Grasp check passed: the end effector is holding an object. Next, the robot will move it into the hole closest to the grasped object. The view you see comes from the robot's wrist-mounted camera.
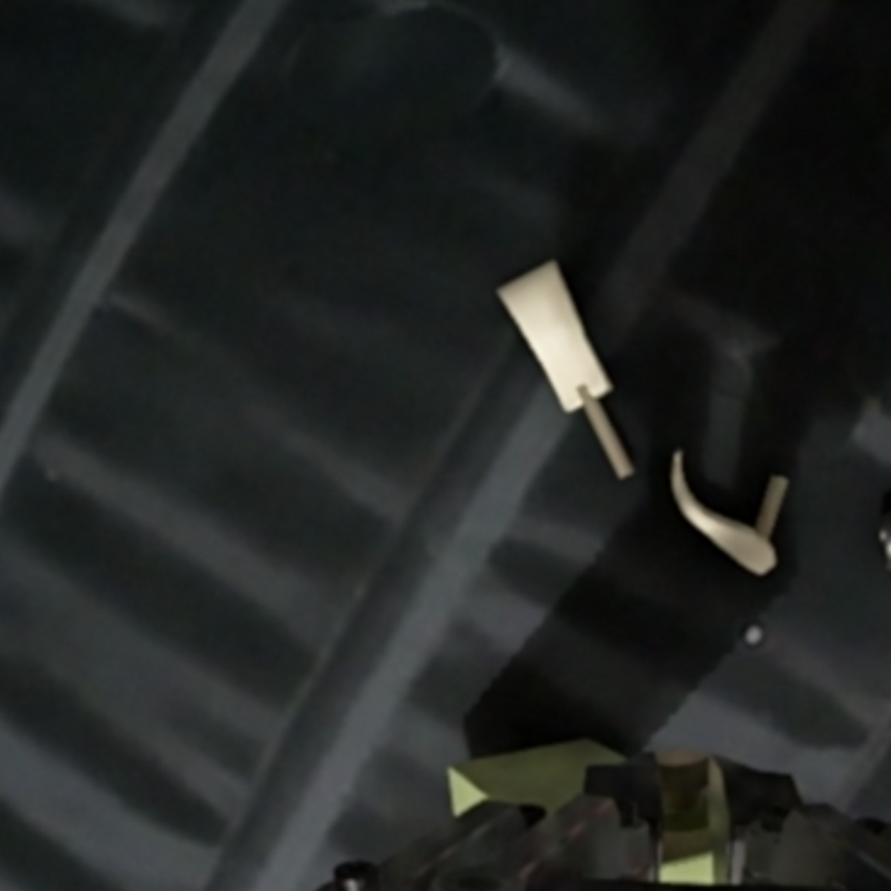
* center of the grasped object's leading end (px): [682, 805]
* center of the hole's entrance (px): [683, 821]
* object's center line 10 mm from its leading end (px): [678, 757]
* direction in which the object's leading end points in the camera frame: [0.08, 0.99, 0.15]
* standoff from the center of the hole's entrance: 2.3 mm
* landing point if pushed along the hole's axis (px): [683, 815]
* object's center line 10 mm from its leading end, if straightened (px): [678, 757]
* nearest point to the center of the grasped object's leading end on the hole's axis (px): [682, 810]
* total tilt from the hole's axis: 1.1°
